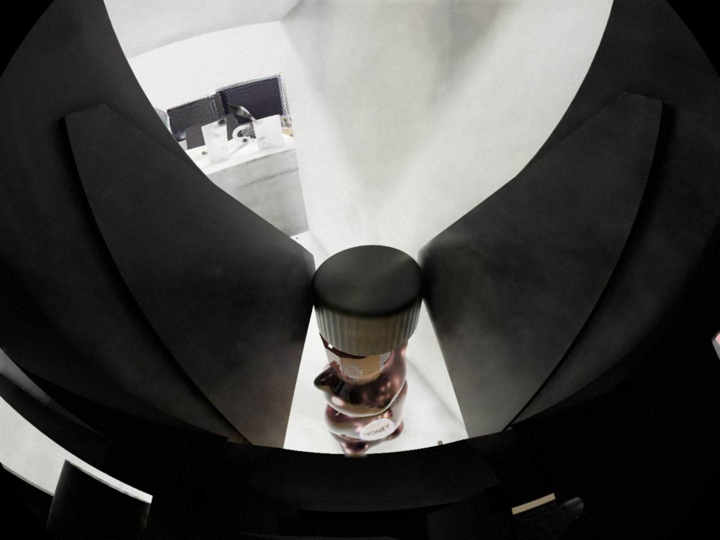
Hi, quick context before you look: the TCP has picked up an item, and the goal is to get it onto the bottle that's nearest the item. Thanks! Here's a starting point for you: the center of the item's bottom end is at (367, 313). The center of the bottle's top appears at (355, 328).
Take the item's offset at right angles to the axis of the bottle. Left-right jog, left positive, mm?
5.4 mm
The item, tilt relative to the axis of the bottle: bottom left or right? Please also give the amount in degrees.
left, 1°
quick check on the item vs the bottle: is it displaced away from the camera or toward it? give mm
toward the camera, 11.3 mm
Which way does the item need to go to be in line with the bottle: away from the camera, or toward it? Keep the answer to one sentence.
It needs to go away from the camera.
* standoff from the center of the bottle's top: 22.4 mm
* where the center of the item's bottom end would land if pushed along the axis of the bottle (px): (369, 347)
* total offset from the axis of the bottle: 12.5 mm
